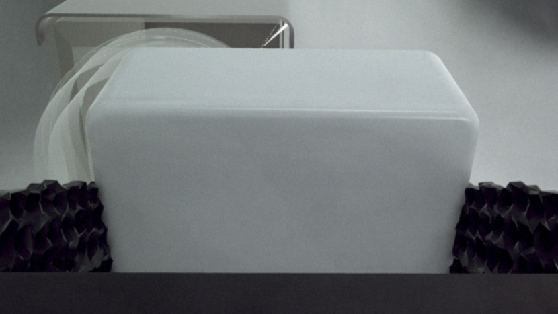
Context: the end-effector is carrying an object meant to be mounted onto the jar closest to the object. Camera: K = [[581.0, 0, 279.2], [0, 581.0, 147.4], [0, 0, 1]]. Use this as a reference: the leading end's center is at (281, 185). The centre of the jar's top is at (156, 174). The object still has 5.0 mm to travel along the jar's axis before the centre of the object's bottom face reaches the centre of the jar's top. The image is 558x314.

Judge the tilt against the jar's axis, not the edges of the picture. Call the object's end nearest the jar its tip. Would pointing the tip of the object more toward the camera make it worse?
Yes
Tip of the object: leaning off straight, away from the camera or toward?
Toward
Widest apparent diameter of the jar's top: 248 px
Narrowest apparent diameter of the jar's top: 212 px
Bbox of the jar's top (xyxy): [34, 56, 278, 272]
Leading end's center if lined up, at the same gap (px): (152, 186)
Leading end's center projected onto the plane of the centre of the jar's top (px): (280, 174)
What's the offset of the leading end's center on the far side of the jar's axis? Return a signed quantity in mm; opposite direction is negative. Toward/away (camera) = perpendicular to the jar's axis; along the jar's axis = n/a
-5.6
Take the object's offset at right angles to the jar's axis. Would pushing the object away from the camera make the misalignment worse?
No
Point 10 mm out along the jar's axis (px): (147, 198)
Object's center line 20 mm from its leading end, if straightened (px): (281, 242)
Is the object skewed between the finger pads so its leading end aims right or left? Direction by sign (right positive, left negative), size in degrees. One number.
1.0
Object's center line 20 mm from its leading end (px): (280, 247)
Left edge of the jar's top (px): (32, 151)
